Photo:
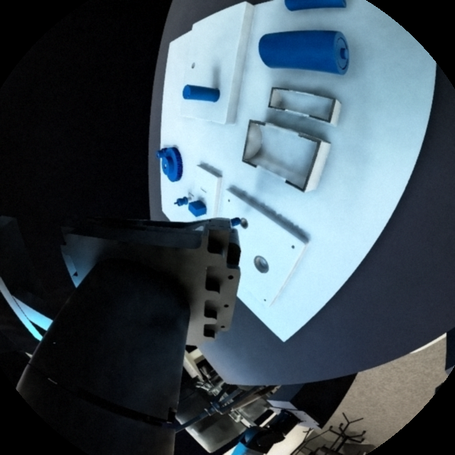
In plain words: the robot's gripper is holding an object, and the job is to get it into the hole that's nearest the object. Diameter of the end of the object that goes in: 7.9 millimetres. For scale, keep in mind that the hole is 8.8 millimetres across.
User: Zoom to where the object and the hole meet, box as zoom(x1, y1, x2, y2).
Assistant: zoom(220, 150, 320, 250)
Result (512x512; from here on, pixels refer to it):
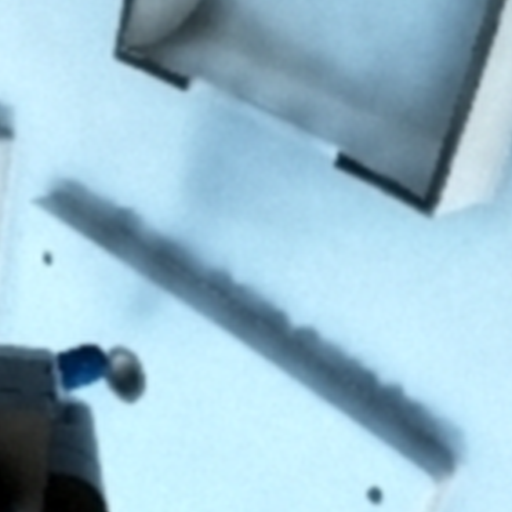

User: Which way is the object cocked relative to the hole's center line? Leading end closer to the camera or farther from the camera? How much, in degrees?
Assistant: Can't tell exactly from this view: somewhere between 0° and 31° farther. A closer look or another angle would help.

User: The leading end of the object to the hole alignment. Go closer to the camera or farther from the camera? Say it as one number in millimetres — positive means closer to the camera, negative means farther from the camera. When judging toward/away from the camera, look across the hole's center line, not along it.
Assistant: -5.3

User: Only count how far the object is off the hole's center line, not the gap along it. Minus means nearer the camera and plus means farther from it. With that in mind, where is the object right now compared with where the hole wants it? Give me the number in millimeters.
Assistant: -5.3 mm

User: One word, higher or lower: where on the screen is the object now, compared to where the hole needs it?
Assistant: higher

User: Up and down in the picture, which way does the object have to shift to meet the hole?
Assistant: Down

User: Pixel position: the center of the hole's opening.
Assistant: (123,374)

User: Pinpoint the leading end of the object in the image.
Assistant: (93,362)

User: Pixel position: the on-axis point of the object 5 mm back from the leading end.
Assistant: (77,367)

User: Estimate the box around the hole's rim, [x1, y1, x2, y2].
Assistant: [109, 354, 138, 394]

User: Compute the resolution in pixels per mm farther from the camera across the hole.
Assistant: 3.0

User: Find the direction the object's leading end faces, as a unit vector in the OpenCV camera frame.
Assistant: [0.67, -0.25, 0.69]

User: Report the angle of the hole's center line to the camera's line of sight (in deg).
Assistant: 50°

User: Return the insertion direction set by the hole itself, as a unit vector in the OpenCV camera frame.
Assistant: [0.76, -0.30, 0.57]

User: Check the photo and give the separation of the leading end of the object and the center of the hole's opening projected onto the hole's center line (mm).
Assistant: 10.9 mm

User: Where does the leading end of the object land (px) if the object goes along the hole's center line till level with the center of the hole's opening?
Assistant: (131,347)

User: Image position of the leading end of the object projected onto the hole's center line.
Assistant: (86,389)
